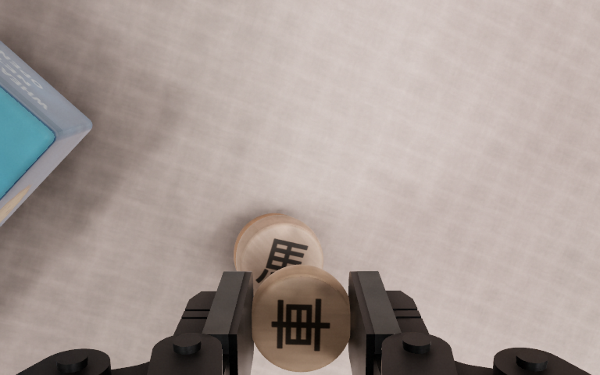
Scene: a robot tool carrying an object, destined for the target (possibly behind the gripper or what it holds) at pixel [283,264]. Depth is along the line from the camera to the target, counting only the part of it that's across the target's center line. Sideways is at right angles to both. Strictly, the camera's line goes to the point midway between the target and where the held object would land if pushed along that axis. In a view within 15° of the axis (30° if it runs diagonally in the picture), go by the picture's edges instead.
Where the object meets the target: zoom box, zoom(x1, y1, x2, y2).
zoom(190, 185, 380, 375)
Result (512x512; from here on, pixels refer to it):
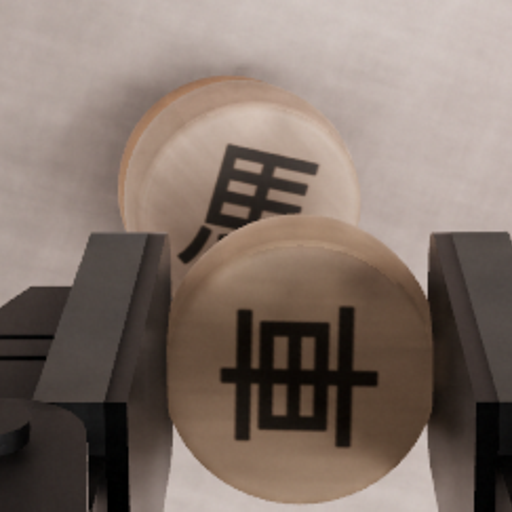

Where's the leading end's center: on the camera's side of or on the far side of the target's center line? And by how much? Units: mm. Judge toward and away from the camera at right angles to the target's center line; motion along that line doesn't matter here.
Far side, 4.1 mm

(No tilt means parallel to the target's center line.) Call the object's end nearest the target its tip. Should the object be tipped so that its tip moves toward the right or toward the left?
Its tip should move toward the left.

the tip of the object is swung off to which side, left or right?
right

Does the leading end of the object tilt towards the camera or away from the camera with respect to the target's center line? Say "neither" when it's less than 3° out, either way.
Away

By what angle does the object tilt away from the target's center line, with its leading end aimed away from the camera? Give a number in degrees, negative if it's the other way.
10.3

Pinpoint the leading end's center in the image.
(300, 338)

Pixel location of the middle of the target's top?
(251, 215)

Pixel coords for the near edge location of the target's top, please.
(196, 118)

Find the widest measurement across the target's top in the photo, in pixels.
233 px

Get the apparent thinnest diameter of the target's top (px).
213 px

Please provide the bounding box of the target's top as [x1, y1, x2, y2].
[135, 103, 364, 323]

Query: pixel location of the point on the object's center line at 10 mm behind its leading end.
(299, 374)

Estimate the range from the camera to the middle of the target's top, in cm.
18.6 cm

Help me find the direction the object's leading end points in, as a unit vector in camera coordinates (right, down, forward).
[0.00, -0.14, 0.99]

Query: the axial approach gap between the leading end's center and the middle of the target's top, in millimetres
22.3 mm

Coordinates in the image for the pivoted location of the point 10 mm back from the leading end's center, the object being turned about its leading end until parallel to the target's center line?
(324, 382)

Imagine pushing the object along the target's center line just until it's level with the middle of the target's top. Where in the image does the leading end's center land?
(254, 254)
